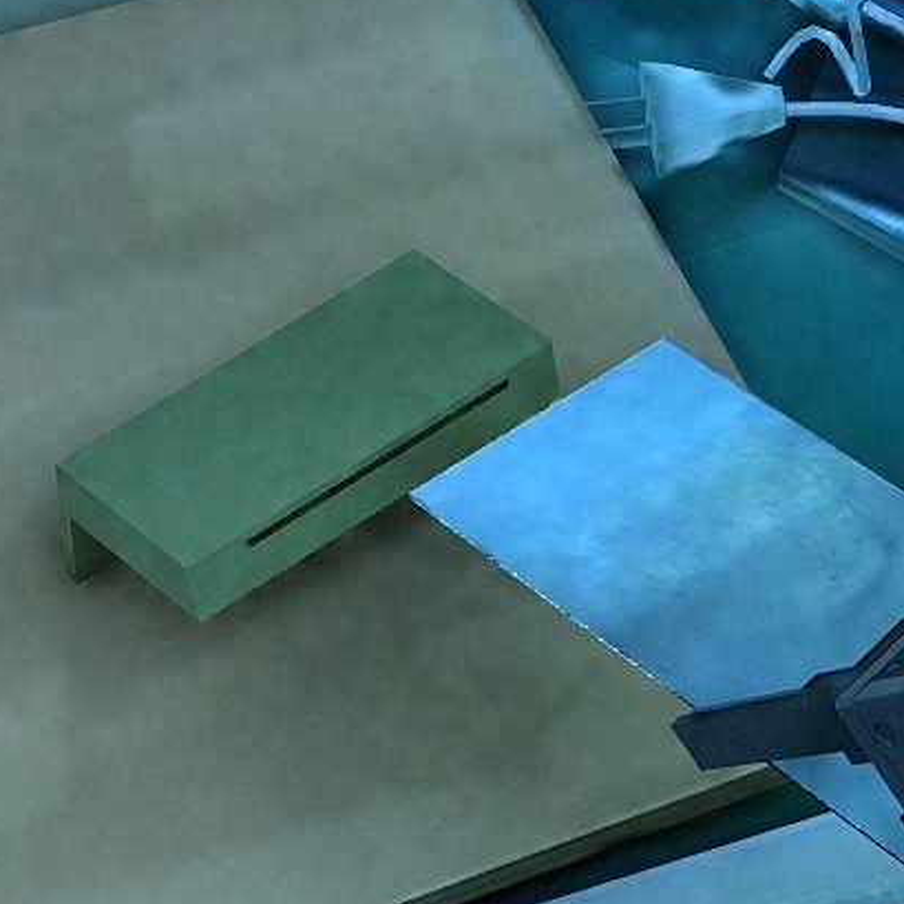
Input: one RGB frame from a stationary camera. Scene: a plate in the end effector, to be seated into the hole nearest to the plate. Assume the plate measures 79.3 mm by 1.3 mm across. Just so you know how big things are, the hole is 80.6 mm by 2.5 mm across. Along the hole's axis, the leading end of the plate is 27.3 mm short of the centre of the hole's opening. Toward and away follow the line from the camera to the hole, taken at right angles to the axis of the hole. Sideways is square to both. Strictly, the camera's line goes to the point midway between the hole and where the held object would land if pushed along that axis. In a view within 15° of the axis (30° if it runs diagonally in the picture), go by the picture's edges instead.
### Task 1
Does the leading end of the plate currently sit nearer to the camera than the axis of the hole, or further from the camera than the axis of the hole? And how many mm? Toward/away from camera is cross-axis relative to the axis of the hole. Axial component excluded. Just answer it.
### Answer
6.4 mm further

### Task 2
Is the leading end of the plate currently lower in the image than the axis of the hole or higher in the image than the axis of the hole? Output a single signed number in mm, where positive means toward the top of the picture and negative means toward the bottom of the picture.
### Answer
31.3

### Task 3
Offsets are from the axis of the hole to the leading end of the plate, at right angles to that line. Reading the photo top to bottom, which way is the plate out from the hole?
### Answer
Toward the top

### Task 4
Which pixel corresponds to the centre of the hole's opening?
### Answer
(379, 462)

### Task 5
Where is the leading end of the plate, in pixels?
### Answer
(538, 415)

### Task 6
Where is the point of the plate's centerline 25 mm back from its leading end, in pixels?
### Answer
(603, 461)

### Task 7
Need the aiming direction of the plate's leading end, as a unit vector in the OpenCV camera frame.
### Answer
[-0.58, -0.42, 0.70]

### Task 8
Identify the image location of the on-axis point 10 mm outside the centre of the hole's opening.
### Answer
(404, 480)

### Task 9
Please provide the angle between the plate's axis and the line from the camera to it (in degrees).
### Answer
48.3

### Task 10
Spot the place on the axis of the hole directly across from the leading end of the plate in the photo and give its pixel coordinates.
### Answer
(447, 512)

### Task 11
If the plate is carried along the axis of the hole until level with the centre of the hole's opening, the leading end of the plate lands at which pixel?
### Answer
(468, 367)

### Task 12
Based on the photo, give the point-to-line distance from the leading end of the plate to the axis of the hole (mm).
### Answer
31.9

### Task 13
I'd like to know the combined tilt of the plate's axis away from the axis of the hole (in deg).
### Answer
0.5
